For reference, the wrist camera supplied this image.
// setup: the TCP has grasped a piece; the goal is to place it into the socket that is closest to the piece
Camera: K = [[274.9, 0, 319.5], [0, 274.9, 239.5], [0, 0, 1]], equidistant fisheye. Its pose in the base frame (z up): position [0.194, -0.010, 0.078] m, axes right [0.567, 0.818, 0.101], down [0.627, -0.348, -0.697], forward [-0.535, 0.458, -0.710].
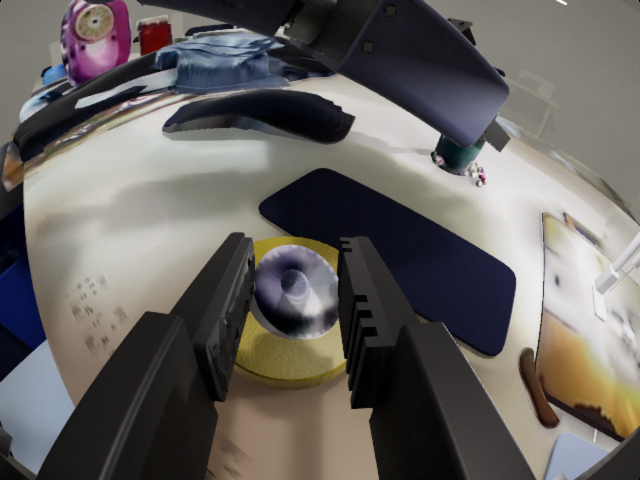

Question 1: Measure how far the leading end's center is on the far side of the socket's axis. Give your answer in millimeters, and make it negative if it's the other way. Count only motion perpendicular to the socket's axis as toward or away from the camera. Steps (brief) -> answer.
Leading end at (300, 297), socket at (289, 296)
Gap along the axis ≈ 23.3 mm
Pushed straight in, it lands at (297, 332)
Its miss has a component of 35.2 px towards the camera
Scale that way ≈ 2.4 px/mm
Offset = 35.2 / 2.4 = 14.7 mm
So: -14.7
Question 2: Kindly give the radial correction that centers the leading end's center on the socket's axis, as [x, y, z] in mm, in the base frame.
[-14.1, 5.4, 0.0]
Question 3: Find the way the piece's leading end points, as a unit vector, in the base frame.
[-0.34, 0.29, -0.89]
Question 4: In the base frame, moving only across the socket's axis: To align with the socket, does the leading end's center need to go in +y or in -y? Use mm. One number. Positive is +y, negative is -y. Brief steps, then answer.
Move right ≈ -3.4 mm, along [0.56, 0.83, 0.00]
Move away from the camera ≈ 14.7 mm, along [-0.83, 0.56, 0.00]
y: -3.4 × 0.83 + 14.7 × 0.56 = 5.4 mm
So: 5.4
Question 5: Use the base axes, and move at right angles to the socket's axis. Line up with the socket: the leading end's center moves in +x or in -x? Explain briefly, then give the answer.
Move right ≈ -3.4 mm, along [0.56, 0.83, 0.00]
Move away from the camera ≈ 14.7 mm, along [-0.83, 0.56, 0.00]
x: -3.4 × 0.56 + 14.7 × -0.83 = -14.1 mm
So: -x
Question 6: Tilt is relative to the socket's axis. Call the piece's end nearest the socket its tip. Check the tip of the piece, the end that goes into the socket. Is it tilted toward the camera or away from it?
Away from it
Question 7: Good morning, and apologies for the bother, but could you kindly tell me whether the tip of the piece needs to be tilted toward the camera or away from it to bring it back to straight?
Toward
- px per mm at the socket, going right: 2.7
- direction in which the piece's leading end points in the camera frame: [-0.05, 0.31, 0.95]
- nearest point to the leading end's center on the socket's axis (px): (290, 256)
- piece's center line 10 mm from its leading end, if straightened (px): (301, 275)
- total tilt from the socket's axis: 27°
